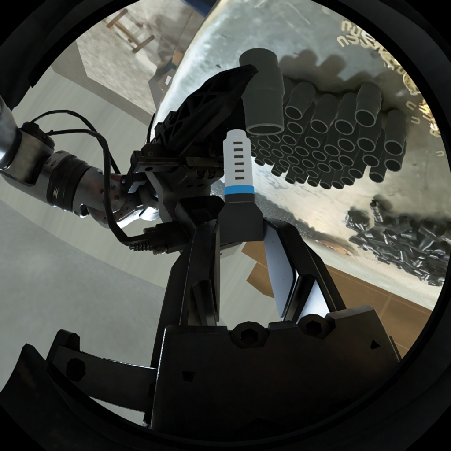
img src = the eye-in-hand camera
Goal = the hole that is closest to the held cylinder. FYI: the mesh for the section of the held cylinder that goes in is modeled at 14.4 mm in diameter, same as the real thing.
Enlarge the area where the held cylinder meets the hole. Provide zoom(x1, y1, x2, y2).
zoom(140, 50, 310, 220)
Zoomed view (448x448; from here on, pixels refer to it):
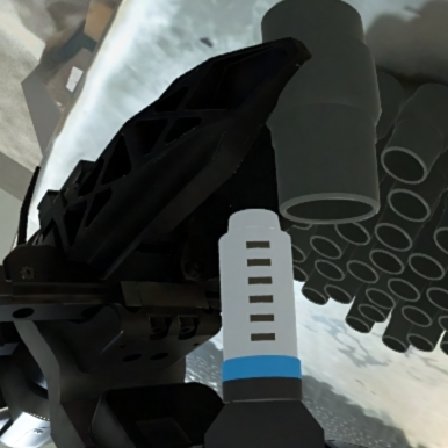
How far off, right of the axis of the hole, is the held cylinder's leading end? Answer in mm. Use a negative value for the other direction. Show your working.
Leading end at (253, 218), hole at (329, 211)
Gap along the axis ≈ 1.3 mm
Pushed straight in, it lands at (253, 212)
Its miss has a component of 76.5 px left
Scale that way ≈ 4.87 px/mm
Offset = 76.5 / 4.87 = 15.7 mm
Answer: -15.7
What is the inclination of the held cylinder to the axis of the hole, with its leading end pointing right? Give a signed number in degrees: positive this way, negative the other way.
-1
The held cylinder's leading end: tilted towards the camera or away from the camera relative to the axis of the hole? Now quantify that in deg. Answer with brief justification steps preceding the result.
If it were straight, the held cylinder would be seen about 74° from end-on
It's seen about 67° from end-on
Its back end leans 74 - 67 = 7° towards the camera, so its leading end points away from the camera
Answer: 7° away
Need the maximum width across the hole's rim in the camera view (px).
88
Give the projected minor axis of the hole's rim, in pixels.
25
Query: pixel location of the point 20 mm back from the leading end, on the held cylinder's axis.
(258, 311)
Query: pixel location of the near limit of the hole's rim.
(332, 198)
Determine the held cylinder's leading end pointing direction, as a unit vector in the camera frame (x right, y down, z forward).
[-0.04, -1.00, -0.05]
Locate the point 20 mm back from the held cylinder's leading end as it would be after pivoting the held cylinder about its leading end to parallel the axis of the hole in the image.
(258, 313)
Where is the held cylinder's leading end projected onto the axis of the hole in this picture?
(330, 217)
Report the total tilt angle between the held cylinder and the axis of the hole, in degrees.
7
